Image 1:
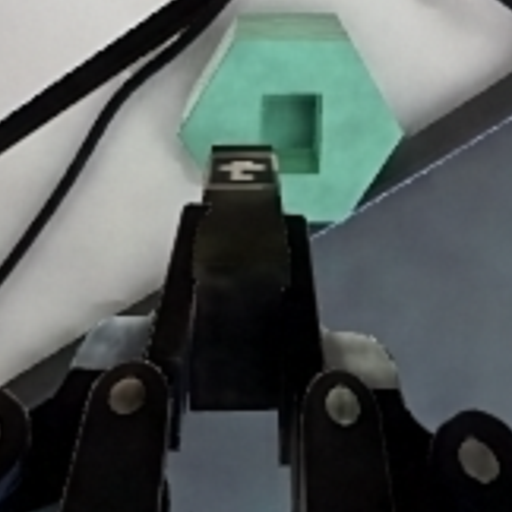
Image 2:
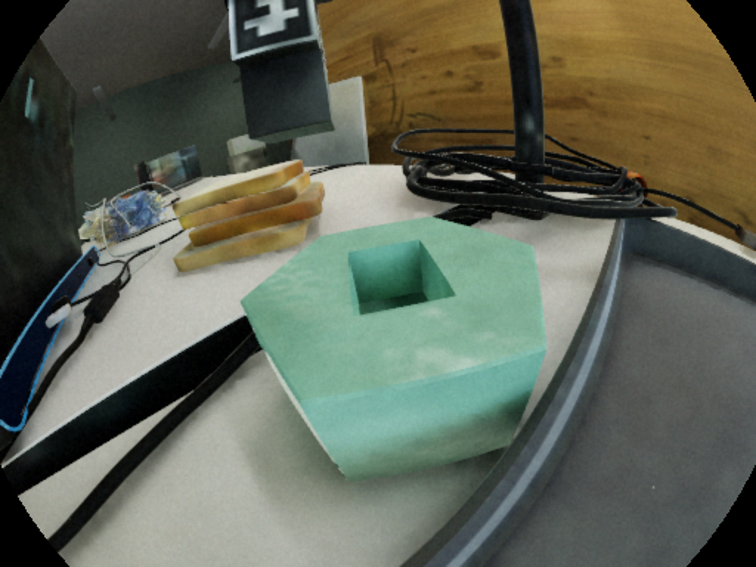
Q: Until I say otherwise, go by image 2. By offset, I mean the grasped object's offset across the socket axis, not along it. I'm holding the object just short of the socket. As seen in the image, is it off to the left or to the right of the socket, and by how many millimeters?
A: To the left, 18.4 mm
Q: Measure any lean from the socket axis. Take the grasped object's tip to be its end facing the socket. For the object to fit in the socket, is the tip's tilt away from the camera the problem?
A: No
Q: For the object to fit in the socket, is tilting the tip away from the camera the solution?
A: Yes
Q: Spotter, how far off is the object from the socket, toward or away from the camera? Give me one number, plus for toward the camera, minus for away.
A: -8.3 mm
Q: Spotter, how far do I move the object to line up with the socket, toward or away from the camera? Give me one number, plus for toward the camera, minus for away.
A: +8.3 mm
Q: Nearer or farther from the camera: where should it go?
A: nearer
